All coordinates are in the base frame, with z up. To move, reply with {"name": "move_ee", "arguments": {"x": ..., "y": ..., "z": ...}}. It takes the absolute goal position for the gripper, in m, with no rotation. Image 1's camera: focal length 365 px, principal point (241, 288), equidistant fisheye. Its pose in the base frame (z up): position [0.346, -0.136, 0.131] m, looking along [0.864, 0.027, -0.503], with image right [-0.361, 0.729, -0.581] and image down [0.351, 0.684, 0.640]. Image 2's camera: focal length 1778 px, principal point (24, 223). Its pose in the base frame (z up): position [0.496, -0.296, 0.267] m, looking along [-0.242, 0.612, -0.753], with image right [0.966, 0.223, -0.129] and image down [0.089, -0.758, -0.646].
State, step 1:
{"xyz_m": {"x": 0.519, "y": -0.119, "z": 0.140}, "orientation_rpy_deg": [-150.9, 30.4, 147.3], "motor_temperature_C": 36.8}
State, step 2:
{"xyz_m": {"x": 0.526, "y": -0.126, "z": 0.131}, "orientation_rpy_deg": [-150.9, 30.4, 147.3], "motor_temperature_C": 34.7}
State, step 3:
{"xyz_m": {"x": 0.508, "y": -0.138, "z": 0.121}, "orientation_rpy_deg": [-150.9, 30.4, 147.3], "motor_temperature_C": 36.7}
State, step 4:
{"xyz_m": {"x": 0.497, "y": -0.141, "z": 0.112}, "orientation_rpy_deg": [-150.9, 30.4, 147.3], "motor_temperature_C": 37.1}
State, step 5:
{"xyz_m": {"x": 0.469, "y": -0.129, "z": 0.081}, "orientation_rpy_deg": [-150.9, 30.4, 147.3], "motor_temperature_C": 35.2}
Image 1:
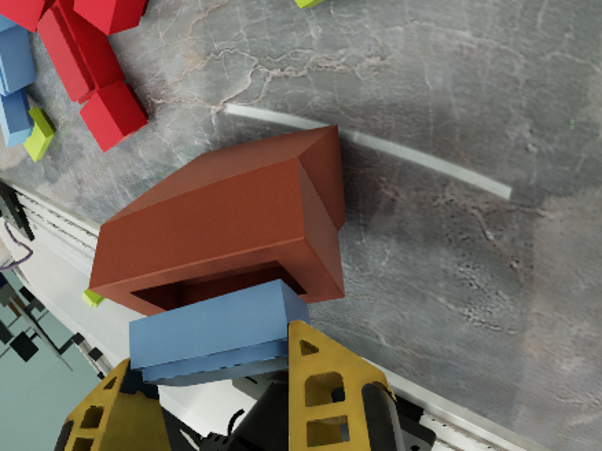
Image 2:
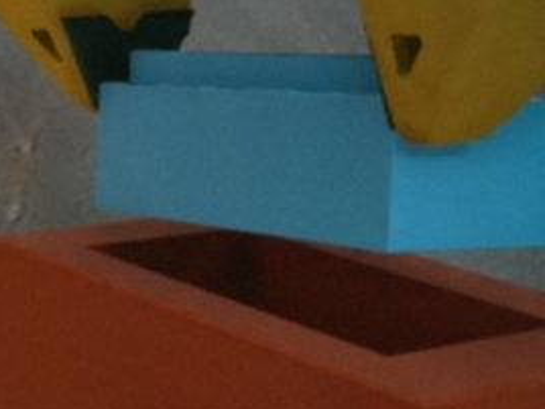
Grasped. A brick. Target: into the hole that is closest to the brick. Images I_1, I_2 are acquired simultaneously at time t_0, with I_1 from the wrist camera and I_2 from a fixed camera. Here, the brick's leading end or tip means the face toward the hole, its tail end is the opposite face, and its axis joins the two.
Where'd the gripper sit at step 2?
{"x": 0.526, "y": -0.126, "z": 0.131}
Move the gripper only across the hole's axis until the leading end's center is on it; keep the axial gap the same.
{"name": "move_ee", "arguments": {"x": 0.469, "y": -0.129, "z": 0.081}}
